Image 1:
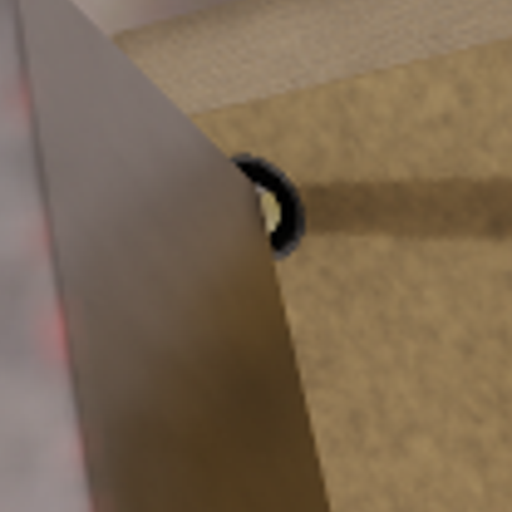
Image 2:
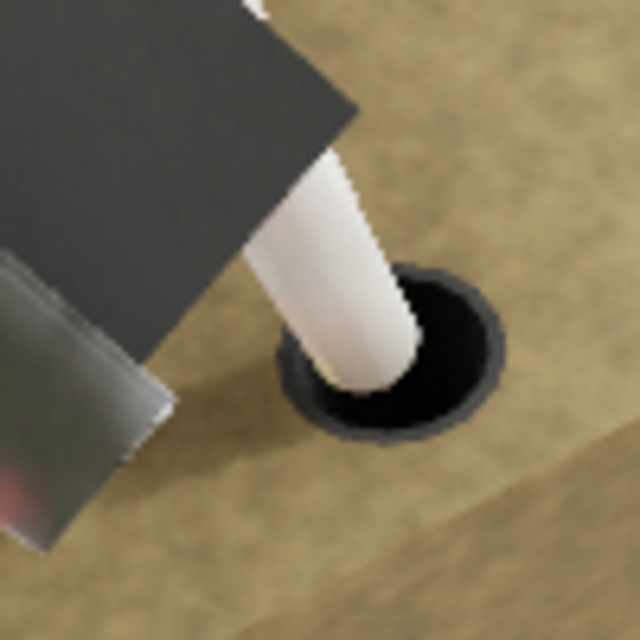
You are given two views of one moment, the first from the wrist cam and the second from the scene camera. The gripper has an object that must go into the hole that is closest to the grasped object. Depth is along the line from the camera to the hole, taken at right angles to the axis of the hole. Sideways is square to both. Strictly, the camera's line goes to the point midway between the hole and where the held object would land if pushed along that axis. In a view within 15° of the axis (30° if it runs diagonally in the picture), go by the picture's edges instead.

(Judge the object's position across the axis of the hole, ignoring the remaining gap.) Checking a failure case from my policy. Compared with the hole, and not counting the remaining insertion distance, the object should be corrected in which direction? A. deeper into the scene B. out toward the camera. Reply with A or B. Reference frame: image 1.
A
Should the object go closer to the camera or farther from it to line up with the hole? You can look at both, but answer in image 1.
Farther
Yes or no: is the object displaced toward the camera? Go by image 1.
Yes
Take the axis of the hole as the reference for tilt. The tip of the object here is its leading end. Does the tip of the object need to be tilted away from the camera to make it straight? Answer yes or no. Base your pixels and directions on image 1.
no
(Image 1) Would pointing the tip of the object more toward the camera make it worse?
No
